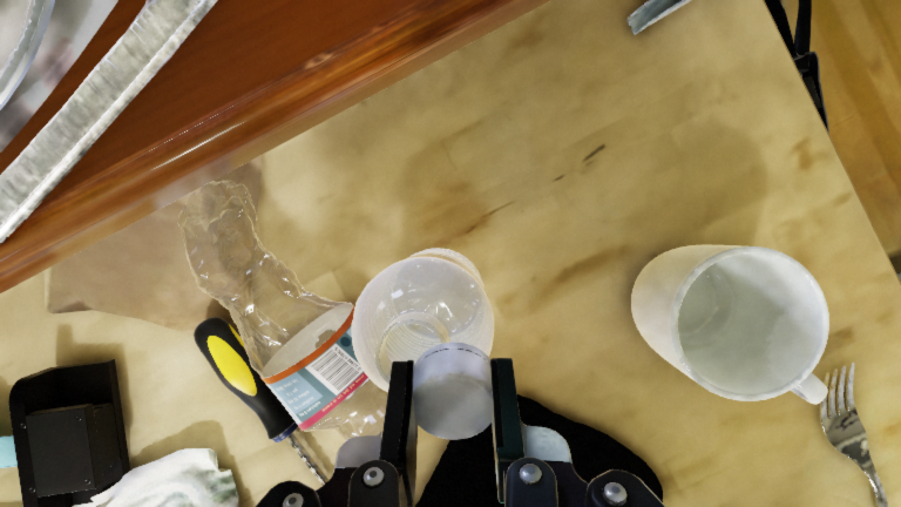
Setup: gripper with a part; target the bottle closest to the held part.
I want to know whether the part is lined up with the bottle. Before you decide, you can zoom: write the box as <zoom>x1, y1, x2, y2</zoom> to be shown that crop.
<zoom>360, 257, 610, 507</zoom>
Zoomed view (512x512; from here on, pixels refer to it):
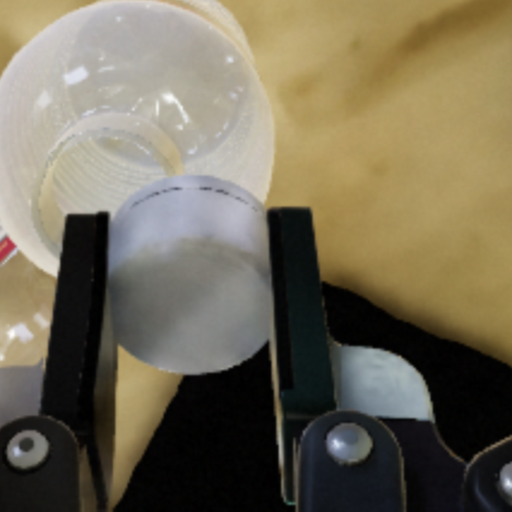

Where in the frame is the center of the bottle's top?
(105, 202)

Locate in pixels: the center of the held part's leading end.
(192, 243)

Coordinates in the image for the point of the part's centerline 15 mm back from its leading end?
(190, 308)

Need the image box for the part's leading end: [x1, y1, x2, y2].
[108, 173, 277, 308]

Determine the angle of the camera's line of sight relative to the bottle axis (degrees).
15°

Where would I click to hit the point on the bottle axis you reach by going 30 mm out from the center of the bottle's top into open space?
(84, 252)

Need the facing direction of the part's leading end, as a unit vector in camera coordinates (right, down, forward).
[0.03, -0.42, 0.91]

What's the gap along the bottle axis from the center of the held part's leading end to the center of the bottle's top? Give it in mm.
Can't tell exactly when looking along the axis: probably 4 to 23 mm. A look from the side would settle it.

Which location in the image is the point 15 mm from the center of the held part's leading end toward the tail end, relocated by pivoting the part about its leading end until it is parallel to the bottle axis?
(190, 271)

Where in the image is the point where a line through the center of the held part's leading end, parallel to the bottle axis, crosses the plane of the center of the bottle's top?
(194, 219)

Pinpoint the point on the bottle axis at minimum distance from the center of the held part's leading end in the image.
(95, 224)

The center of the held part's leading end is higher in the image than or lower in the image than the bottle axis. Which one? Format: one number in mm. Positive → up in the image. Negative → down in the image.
-2.8

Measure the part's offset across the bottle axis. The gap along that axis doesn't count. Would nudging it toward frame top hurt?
No

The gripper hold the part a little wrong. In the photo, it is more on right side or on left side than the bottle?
Right side

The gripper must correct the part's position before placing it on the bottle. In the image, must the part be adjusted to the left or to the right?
To the left

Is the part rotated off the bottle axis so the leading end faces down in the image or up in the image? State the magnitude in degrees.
Up, 22°

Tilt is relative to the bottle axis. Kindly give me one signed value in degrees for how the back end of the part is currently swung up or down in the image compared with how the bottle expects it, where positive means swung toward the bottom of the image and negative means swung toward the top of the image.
+22°

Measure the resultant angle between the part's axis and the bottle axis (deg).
22°
